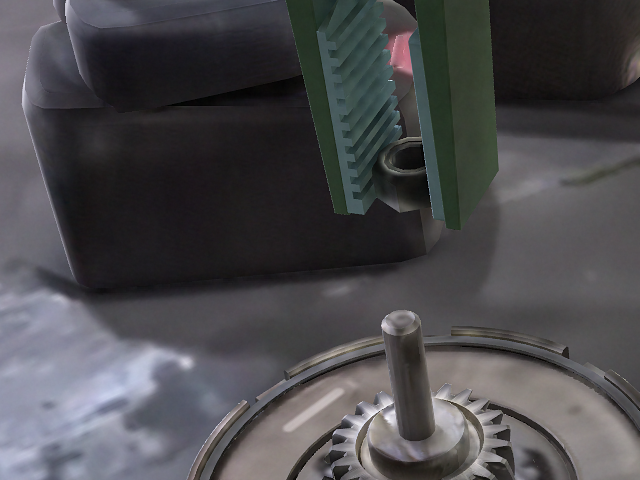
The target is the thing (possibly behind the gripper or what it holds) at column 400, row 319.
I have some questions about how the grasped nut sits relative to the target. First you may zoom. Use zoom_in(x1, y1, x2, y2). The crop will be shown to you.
zoom_in(260, 150, 560, 450)
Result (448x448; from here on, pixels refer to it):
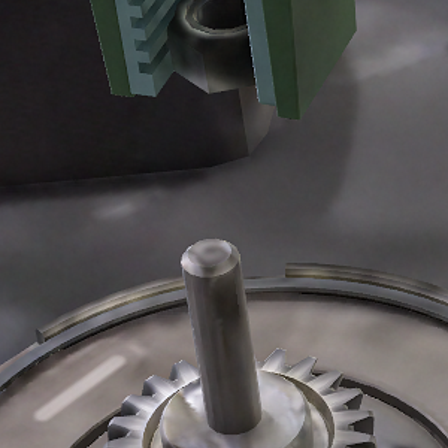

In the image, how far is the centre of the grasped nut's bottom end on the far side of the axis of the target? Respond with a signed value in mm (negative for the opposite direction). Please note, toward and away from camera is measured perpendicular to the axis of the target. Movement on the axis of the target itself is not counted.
+3.5

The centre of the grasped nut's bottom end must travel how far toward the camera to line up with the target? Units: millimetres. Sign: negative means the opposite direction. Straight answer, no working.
+3.5

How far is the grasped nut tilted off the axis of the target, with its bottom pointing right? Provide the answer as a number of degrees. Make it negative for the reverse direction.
+1
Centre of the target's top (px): (209, 252)
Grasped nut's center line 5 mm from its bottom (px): (229, 28)
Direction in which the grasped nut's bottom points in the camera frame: [0.15, 0.80, 0.58]
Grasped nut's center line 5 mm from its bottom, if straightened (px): (230, 28)
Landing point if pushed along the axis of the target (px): (258, 231)
